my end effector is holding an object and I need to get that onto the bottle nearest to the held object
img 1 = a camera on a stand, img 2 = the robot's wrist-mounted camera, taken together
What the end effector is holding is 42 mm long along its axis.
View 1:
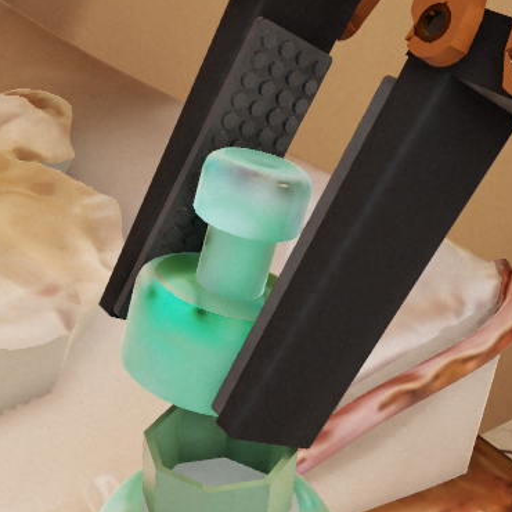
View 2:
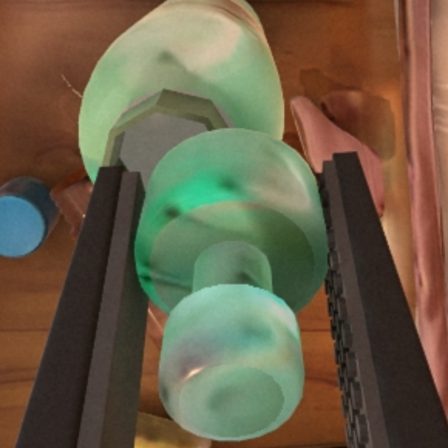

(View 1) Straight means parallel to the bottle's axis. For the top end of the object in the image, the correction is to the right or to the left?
left

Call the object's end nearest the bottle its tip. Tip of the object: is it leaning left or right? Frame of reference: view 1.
Left.

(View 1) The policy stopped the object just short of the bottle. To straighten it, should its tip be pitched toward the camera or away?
Its tip should be pitched away from the camera.

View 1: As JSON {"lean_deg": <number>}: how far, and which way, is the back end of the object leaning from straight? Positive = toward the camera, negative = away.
{"lean_deg": -7}

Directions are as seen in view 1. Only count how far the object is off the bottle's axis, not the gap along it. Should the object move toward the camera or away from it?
toward

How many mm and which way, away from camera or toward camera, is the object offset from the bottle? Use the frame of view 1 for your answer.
13.6 mm away from the camera.

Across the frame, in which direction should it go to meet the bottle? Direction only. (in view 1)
right

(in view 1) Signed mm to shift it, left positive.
-3.4 mm

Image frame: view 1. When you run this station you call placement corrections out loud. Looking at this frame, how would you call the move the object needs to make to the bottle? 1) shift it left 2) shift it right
2
